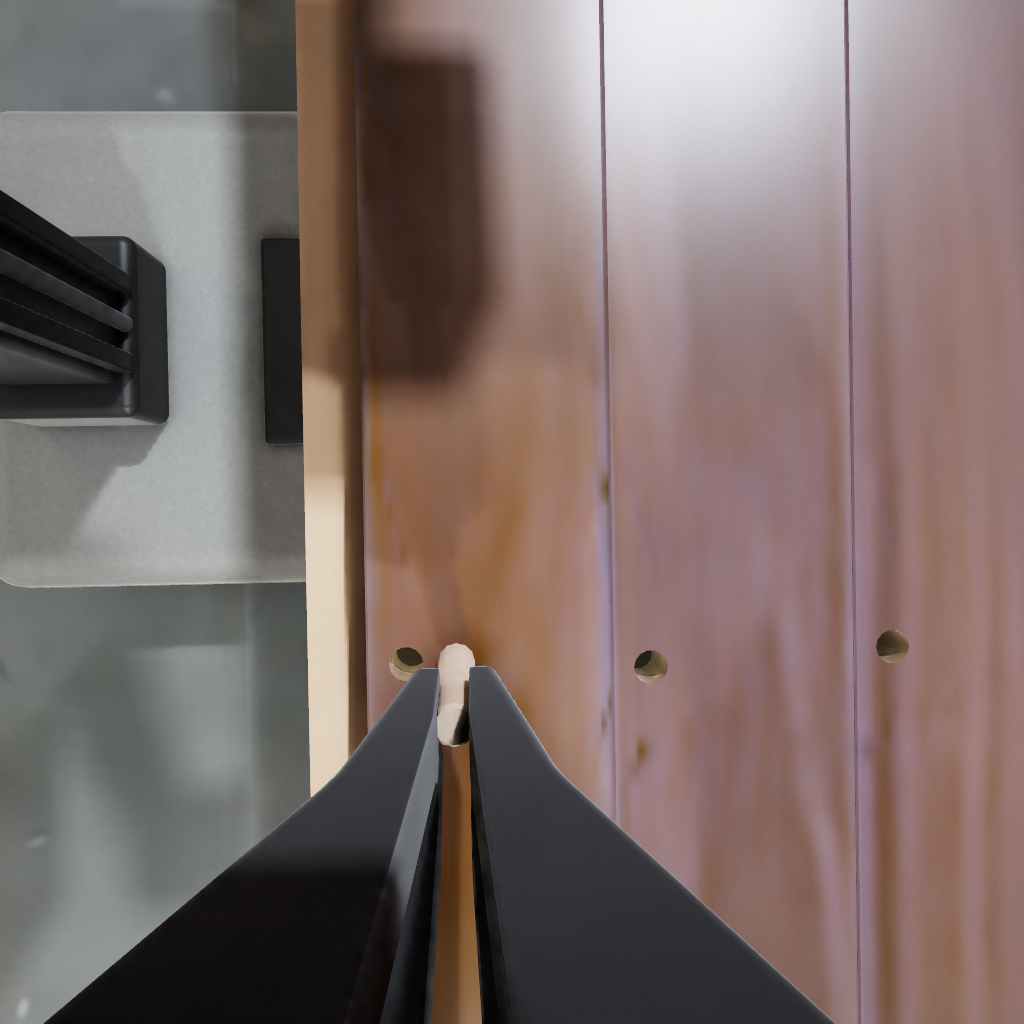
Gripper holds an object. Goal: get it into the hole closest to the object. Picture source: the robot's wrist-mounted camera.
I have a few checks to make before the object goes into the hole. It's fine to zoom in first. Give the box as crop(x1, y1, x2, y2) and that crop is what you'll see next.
crop(370, 560, 590, 780)
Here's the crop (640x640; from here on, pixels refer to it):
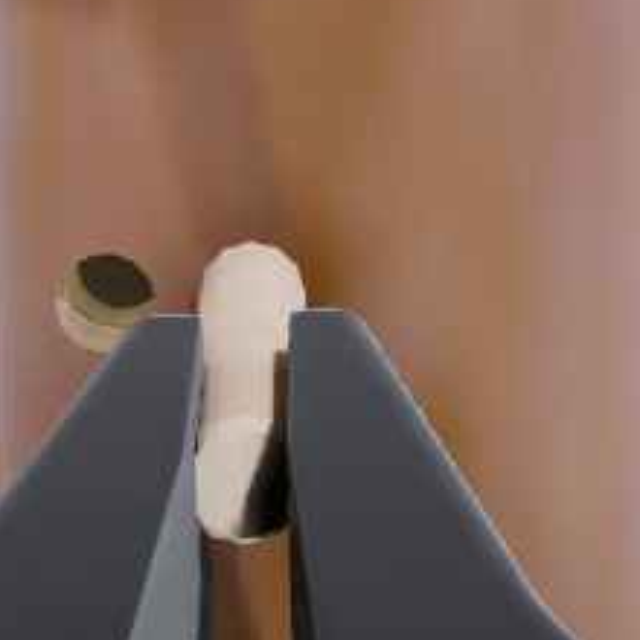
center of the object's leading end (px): (252, 290)
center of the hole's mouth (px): (105, 303)
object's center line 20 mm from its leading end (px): (247, 408)
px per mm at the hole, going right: 18.3
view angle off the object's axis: 15°
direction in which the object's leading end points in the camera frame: [-0.05, -0.10, 0.99]
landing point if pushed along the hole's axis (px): (253, 280)

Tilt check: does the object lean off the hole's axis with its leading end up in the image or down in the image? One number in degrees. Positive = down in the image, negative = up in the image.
-5

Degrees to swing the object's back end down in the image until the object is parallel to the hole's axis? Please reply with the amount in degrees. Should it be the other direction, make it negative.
-5

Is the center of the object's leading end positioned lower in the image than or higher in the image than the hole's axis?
higher

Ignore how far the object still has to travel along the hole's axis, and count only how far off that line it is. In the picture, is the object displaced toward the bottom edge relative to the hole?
No

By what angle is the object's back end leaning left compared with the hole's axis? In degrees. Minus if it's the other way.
-1
